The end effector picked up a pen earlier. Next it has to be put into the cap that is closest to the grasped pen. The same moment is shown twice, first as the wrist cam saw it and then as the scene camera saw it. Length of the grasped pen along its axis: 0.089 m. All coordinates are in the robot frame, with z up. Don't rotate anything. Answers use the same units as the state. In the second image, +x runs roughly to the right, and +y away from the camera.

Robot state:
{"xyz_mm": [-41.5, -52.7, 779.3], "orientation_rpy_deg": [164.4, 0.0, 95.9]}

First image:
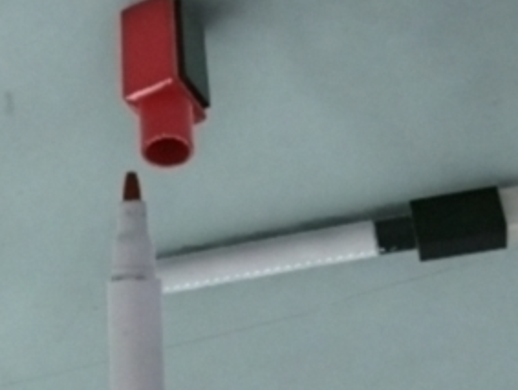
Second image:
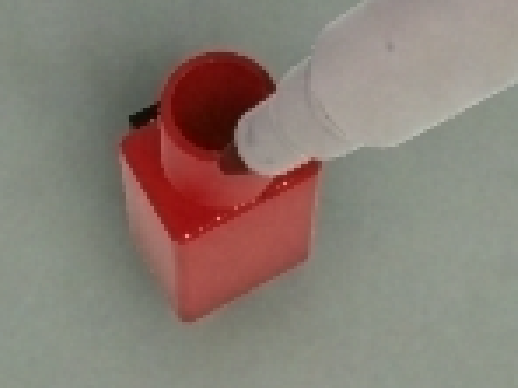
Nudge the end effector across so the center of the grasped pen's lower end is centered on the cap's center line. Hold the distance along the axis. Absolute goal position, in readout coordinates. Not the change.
[-42.7, -46.6, 779.3]
